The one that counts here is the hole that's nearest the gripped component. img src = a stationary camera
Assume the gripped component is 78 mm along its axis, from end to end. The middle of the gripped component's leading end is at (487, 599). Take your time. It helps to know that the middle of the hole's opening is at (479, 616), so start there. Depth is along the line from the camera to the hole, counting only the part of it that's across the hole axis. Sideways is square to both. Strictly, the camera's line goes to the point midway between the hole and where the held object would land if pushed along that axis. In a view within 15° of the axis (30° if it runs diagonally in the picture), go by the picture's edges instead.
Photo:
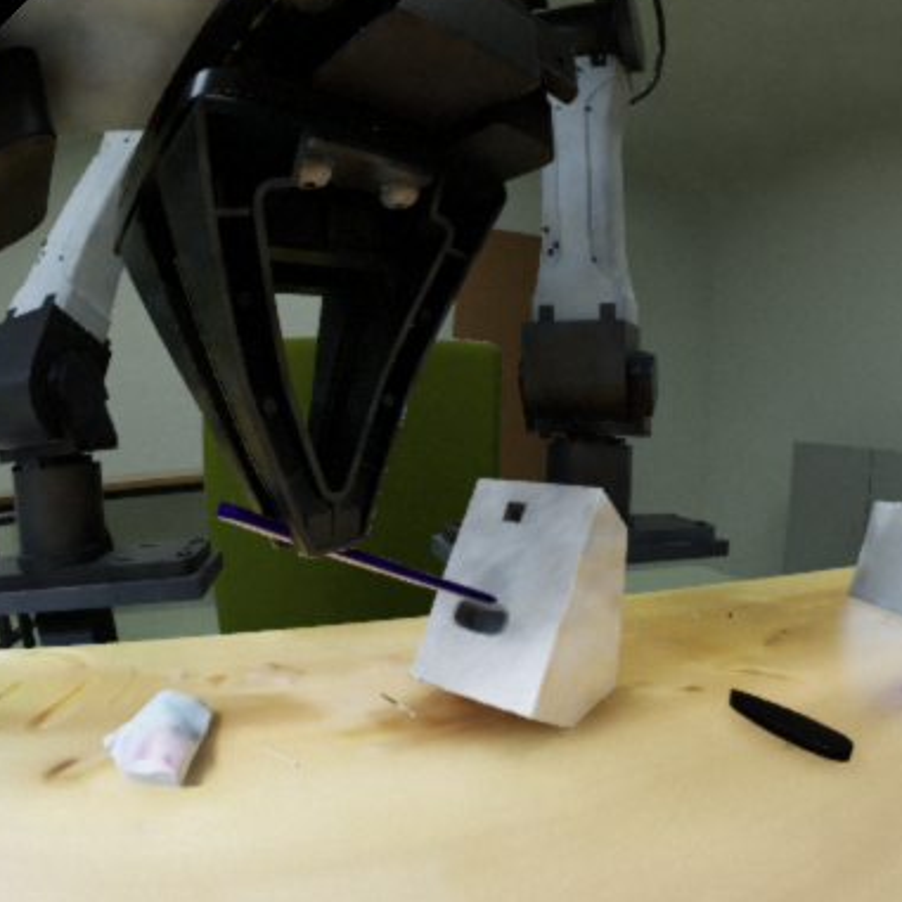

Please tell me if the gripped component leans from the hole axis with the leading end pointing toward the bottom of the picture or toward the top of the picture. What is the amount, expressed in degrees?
up, 9°
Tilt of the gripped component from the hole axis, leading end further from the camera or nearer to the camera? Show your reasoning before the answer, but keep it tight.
Leading end at (487, 599)
50 mm back along its center line: (336, 549)
If it were straight, that would be at (367, 524)
The difference has a component of 17.4 px further from the camera
At about 2.97 px/mm, that's 17.4 / 2.97 = 5.9 mm
Its rear end leans asin(5.9 / 50) = 7° that way, so its leading end points nearer to the camera
Answer: nearer
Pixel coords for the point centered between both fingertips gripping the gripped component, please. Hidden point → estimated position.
(314, 537)
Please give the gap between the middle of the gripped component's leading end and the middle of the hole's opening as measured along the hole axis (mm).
0.2 mm
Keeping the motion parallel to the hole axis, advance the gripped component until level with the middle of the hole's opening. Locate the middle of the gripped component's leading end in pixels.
(488, 600)
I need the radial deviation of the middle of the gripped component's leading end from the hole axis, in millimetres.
5.1 mm
